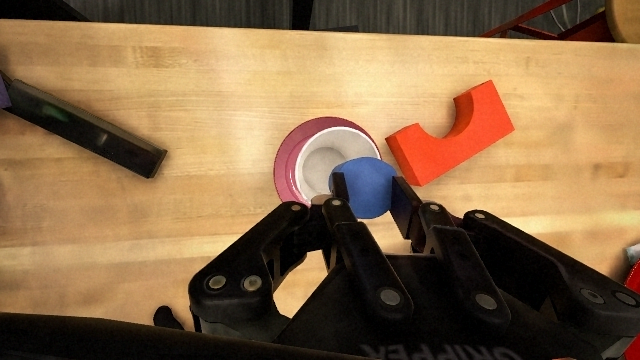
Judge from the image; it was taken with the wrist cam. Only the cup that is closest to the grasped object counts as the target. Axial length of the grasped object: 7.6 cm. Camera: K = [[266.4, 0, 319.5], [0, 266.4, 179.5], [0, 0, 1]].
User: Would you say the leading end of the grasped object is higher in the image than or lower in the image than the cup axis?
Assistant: Lower

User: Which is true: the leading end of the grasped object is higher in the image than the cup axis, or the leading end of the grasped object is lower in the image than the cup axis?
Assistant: Lower

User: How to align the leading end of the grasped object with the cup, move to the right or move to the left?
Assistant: Left

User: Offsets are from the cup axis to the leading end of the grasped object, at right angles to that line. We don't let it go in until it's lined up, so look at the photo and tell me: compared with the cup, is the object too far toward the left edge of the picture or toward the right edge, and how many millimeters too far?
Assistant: Toward the right edge, 10 mm

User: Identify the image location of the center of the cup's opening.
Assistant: [339, 170]

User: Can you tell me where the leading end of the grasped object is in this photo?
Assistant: [350, 183]

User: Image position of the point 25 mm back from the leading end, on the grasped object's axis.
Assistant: [355, 184]

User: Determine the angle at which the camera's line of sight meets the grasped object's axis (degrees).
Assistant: 9

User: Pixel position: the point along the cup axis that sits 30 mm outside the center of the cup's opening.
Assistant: [346, 170]

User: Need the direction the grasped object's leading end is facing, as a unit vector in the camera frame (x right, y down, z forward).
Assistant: [-0.04, -0.03, 1.00]

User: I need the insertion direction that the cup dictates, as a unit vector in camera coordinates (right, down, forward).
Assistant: [-0.13, -0.04, 0.99]

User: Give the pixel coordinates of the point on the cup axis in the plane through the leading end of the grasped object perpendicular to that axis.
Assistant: [340, 170]

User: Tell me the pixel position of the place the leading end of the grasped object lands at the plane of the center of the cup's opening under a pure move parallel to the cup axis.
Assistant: [349, 182]

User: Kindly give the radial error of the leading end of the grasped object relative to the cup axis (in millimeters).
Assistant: 15
